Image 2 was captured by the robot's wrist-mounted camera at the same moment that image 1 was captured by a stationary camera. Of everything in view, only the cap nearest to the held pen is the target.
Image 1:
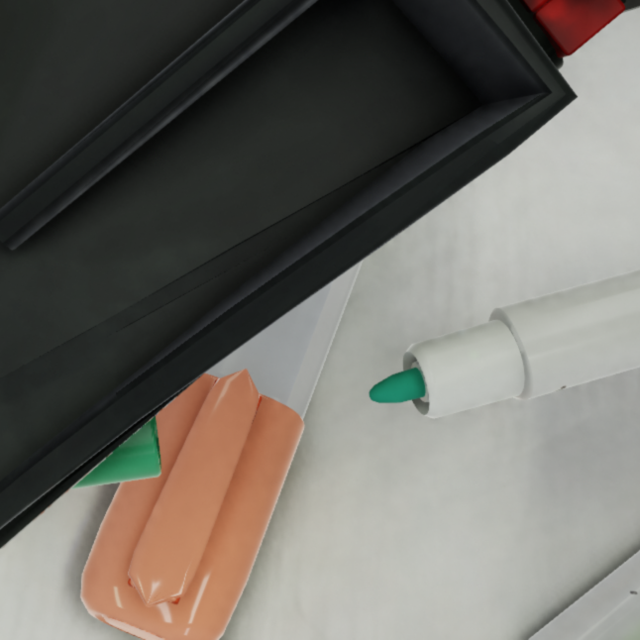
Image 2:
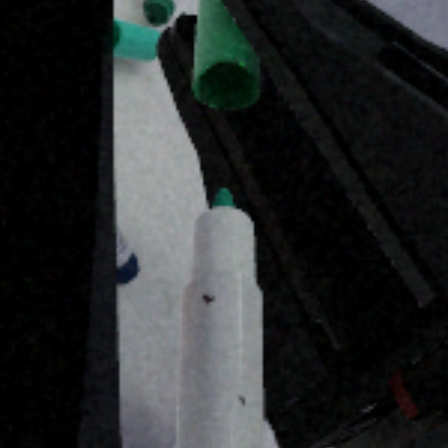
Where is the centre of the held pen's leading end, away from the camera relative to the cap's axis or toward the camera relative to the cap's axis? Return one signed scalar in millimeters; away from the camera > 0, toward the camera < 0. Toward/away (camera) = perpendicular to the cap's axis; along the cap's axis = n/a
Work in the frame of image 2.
0.2

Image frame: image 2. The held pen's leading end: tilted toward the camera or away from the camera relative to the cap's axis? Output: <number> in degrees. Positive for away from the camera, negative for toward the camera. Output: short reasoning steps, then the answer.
If it were straight, the held pen would be seen about 45° from end-on
It's seen about 54° from end-on
Its tail end leans 54 - 45 = 9° away from the camera, so its leading end points toward the camera
Answer: -9

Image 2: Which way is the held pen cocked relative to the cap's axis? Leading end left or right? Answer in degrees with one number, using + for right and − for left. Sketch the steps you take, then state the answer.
Leading end at (224,189)
30 mm back along its center line: (221,363)
If it were straight, that would be at (219,345)
The difference has a component of 2.5 px right
At about 7.22 px/mm, that's 2.5 / 7.22 = 0.3 mm
Its tail end leans asin(0.3 / 30) = 1° that way, so its leading end points left
Answer: -1
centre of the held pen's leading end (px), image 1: (369,396)
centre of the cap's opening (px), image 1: (155,427)
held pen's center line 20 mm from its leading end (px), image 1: (520,353)
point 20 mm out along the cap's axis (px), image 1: (323,403)
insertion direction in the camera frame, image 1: [-0.99, 0.13, -0.09]
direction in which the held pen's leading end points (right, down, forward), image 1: [-0.95, 0.24, -0.22]
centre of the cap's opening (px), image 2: (227,86)
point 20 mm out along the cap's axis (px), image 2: (224,163)
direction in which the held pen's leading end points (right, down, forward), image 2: [0.00, -0.87, 0.49]
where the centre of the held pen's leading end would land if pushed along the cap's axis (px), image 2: (226,86)
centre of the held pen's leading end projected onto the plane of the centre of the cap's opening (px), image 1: (155,426)

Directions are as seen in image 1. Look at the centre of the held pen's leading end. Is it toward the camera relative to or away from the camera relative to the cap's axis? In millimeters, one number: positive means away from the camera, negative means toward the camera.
0.1

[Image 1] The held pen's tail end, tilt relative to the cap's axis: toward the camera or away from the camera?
away

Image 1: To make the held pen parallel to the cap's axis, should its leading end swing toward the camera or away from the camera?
away
